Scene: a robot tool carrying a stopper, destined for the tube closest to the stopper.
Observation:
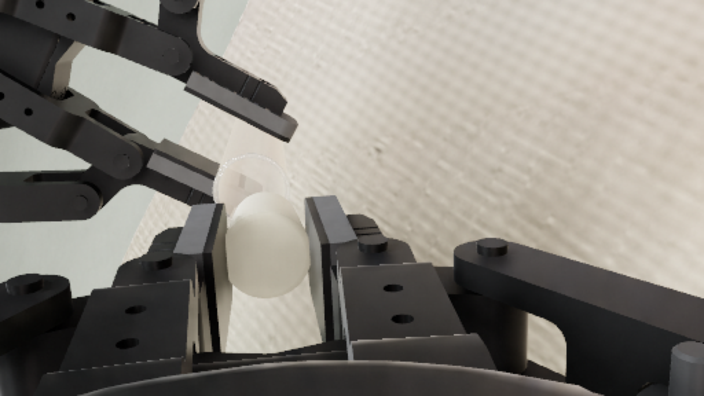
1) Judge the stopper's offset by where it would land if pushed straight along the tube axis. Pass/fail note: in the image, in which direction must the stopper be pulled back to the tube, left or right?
Left
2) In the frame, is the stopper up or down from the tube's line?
It's down from the line in the frame.
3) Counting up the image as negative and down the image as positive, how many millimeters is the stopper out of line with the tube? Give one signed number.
+5.6 mm
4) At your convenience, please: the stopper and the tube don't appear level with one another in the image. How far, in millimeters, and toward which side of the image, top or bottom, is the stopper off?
Toward the bottom, 5.6 mm
